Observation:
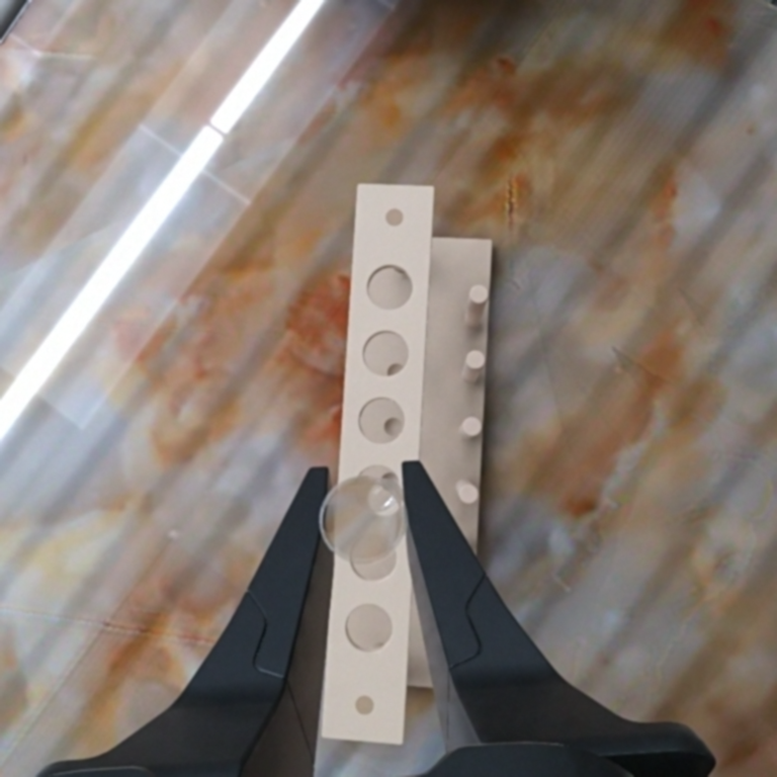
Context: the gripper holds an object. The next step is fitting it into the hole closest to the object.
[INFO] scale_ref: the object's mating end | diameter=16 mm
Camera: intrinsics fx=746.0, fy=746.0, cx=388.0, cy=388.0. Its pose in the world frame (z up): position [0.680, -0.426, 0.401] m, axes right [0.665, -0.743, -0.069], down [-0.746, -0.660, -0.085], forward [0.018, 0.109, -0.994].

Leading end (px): (385, 498)
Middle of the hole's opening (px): (377, 488)
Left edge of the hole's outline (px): (354, 488)
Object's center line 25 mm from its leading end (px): (383, 499)
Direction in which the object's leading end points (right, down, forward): [0.02, 0.12, 0.99]

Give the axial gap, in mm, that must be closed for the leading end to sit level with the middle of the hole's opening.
Can't tell exactly when looking along the axis: about 0 to 10 mm. A side view would help.
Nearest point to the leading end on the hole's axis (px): (377, 489)
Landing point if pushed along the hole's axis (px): (385, 497)

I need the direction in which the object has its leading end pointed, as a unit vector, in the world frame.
[-0.06, 0.01, -1.00]

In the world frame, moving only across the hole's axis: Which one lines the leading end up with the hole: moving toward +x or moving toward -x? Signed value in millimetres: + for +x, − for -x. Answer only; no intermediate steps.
1

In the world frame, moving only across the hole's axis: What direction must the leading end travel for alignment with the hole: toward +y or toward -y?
+y

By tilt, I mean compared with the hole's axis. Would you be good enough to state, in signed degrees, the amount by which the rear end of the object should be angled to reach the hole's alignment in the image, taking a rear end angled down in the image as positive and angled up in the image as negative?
+2°

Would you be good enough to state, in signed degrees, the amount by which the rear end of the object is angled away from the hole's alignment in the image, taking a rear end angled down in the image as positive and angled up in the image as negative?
-2°

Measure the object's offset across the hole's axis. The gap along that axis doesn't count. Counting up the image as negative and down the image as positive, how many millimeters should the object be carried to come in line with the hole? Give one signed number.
-4 mm

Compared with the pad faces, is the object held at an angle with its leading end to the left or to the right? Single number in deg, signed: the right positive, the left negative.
1

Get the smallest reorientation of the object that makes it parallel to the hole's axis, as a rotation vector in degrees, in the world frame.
[-1, -4, 0]

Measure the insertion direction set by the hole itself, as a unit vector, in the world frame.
[0.00, 0.00, -1.00]
